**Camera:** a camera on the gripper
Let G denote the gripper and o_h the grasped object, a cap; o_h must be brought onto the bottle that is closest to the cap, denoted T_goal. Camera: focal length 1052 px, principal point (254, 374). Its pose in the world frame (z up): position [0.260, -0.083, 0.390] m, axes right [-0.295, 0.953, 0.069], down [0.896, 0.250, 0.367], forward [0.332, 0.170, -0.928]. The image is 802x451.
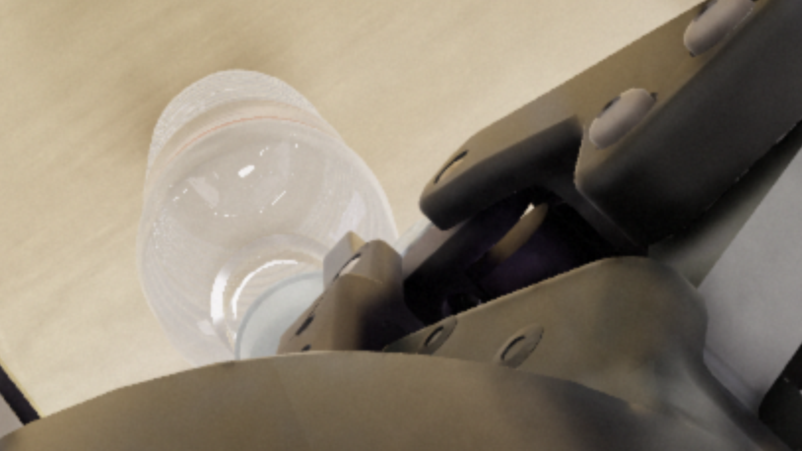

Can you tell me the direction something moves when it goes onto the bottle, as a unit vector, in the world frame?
[0.00, 0.00, -1.00]

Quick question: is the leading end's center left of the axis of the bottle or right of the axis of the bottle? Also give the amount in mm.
3.3 mm right

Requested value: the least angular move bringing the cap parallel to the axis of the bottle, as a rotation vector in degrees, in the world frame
[2, -3, 0]

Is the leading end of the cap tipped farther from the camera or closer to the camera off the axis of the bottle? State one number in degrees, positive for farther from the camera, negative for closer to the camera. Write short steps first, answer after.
If it were straight, the cap would be seen about 21° from end-on
It's seen about 25° from end-on
Its back end leans 25 - 21 = 4° farther from the camera, so its leading end points closer to the camera
=> -4

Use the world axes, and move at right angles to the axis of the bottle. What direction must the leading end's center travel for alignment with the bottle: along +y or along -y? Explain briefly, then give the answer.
Move right ≈ -3.3 mm, along [-0.58, 0.81, 0.00]
Move farther from the camera ≈ 3.5 mm, along [0.81, 0.58, 0.00]
y: -3.3 × 0.81 + 3.5 × 0.58 = -0.6 mm
=> -y

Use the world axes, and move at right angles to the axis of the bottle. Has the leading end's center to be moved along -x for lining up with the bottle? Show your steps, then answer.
Move right ≈ -3.3 mm, along [-0.58, 0.81, 0.00]
Move farther from the camera ≈ 3.5 mm, along [0.81, 0.58, 0.00]
x: -3.3 × -0.58 + 3.5 × 0.81 = 4.7 mm
=> no

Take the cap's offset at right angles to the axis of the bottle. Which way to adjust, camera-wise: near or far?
Far.

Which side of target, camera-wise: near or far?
Near.
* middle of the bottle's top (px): (285, 309)
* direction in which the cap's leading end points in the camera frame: [-0.09, -0.42, 0.90]
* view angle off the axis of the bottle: 19°
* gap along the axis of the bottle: 34.9 mm
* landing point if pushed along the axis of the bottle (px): (295, 289)
